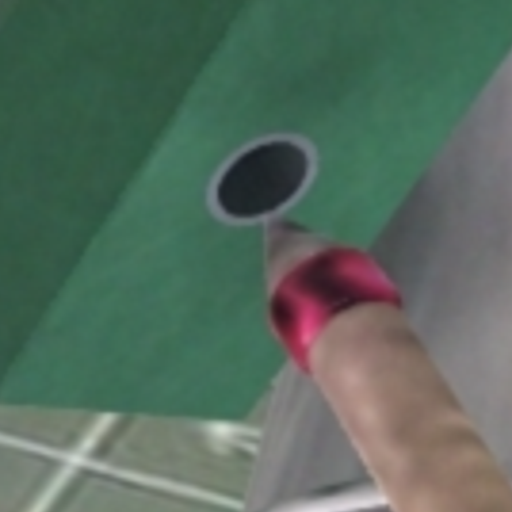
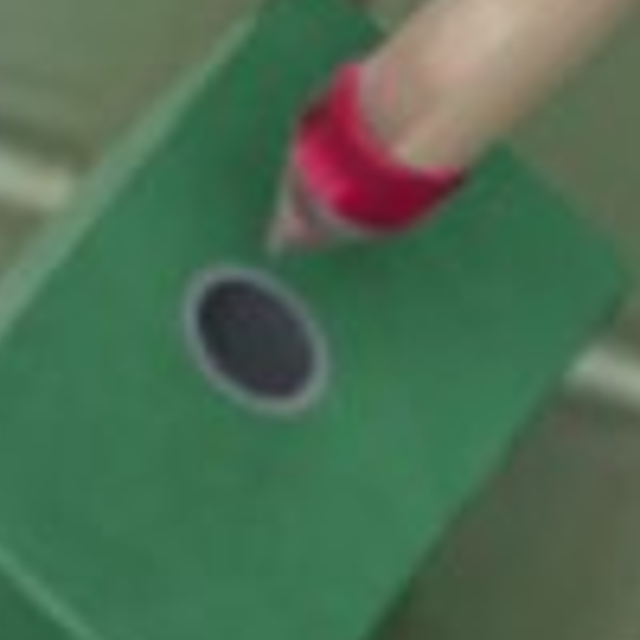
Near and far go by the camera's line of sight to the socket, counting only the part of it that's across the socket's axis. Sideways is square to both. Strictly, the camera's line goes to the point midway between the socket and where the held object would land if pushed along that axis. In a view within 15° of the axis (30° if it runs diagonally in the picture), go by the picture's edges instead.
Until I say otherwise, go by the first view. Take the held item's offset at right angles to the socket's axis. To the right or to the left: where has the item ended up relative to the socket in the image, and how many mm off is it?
To the left, 2 mm

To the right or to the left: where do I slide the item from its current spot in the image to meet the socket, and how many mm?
To the right, 2 mm

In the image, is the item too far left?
Yes

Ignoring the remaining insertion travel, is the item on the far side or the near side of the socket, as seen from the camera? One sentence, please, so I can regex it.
It is on the near side.

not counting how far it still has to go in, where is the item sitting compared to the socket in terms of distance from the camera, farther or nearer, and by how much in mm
nearer, 4 mm

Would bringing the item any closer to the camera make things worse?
Yes
